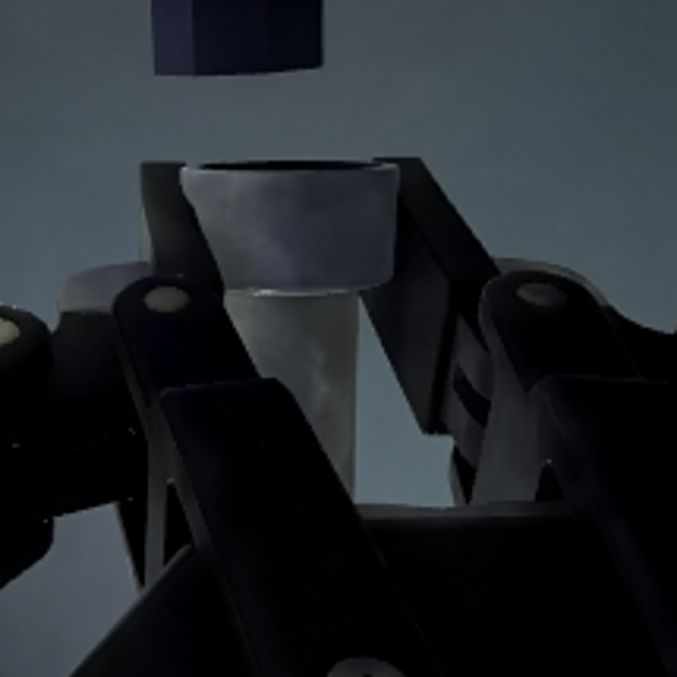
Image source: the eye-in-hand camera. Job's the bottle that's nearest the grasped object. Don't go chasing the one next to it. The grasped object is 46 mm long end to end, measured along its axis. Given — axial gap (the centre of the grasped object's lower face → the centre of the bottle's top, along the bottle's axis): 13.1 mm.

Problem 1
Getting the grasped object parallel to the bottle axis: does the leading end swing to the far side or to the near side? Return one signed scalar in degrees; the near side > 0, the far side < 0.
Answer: +5
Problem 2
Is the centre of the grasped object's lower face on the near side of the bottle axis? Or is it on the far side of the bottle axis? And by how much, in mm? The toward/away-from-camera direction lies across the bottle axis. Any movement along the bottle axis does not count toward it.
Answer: Unclear from this view: somewhere between 16.0 mm to the near side and 7.0 mm to the far side. A closer look or another angle would help.
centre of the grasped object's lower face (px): [288, 165]
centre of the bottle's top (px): [240, 68]
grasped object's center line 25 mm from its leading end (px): [287, 349]
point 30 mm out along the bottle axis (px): [246, 288]
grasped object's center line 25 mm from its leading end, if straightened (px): [291, 345]
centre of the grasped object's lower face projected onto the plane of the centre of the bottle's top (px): [286, 66]
